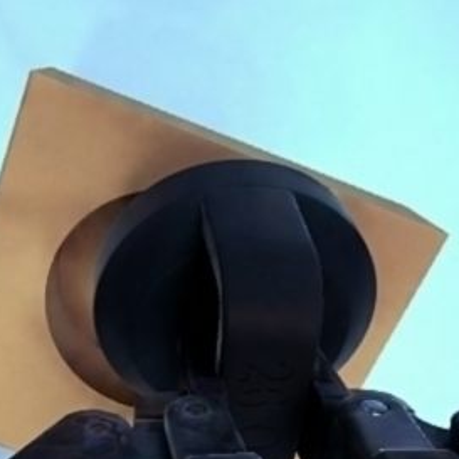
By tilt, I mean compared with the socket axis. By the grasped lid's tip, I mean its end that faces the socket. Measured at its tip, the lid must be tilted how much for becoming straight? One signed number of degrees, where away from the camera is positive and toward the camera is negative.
+16°

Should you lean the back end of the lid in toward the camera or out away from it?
toward

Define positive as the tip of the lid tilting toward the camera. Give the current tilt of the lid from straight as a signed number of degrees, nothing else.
16

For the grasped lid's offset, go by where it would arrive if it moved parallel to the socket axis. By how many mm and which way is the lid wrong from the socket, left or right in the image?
20 mm right

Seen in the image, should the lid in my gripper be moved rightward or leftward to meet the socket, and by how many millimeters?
Leftward, 20 mm

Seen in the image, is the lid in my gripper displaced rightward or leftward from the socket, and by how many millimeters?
Rightward, 20 mm

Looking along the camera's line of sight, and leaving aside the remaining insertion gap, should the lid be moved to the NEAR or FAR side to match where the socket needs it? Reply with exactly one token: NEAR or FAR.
FAR

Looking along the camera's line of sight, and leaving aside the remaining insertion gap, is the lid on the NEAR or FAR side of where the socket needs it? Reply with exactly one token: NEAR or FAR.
NEAR

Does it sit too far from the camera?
No.

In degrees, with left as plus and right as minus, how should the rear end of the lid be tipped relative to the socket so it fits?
+2°

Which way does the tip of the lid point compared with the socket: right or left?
Left

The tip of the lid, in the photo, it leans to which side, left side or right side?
left
